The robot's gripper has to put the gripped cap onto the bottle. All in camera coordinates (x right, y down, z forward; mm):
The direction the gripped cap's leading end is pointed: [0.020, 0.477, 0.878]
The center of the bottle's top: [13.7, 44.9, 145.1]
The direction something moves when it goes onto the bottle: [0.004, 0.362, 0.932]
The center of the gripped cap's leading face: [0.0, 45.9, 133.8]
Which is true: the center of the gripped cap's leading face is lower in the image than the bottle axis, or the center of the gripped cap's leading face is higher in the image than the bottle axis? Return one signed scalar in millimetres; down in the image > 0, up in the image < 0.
+5.1
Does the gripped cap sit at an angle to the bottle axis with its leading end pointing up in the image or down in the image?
down
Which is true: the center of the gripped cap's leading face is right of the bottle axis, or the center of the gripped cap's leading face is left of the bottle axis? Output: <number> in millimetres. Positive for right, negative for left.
-13.7
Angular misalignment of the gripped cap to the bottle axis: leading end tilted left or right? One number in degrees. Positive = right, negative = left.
+1
